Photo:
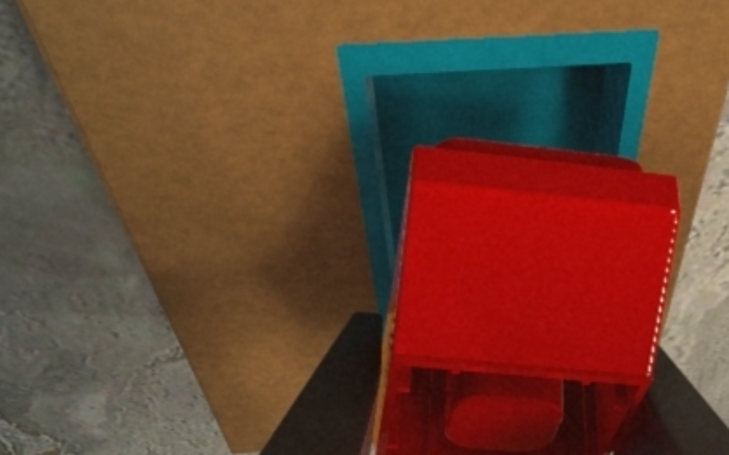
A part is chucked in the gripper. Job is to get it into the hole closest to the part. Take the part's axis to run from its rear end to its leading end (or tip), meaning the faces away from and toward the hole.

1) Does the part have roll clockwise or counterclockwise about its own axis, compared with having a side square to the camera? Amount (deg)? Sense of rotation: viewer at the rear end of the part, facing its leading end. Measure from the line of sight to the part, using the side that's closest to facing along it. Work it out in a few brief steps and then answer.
Across its leading end, its midline runs from (410, 270) to (595, 288)
Square to the camera, that would run from (410, 278) to (597, 279)
So it's rolled about 9° clockwise
Answer: clockwise, 9 deg

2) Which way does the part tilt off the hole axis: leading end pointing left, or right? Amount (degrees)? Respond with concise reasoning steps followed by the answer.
Leading end at (504, 279)
20 mm back along its center line: (503, 403)
If it were straight, that would be at (517, 405)
The difference has a component of 13.4 px left
At about 7.53 px/mm, that's 13.4 / 7.53 = 1.8 mm
Its rear end leans asin(1.8 / 20) = 5° that way, so its leading end points right
Answer: right, 5 deg

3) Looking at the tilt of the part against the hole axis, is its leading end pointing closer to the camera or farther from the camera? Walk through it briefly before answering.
If it were straight, the part would be seen about 58° from end-on
It's seen about 55° from end-on
Its rear end leans 58 - 55 = 3° closer to the camera, so its leading end points farther from the camera
Answer: farther

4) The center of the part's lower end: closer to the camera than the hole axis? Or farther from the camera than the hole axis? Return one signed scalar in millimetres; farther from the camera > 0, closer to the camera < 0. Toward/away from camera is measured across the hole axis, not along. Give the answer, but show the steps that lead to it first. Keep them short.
Leading end at (504, 279), hole at (497, 222)
Gap along the axis ≈ 9.7 mm
Pushed straight in, it lands at (498, 223)
Its miss has a component of 1.1 px farther from the camera
Scale that way ≈ 3.91 px/mm
Offset = 1.1 / 3.91 = 0.3 mm
Answer: 0.3

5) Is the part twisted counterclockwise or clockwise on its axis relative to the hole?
clockwise

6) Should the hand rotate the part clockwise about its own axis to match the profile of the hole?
no

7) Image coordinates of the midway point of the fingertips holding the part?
(515, 338)

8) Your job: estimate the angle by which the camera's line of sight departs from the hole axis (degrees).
55 deg

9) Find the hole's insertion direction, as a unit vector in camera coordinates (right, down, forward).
[-0.10, -0.84, 0.54]

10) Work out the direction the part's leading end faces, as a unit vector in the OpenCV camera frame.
[-0.01, -0.82, 0.57]

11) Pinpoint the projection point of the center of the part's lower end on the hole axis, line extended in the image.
(503, 278)
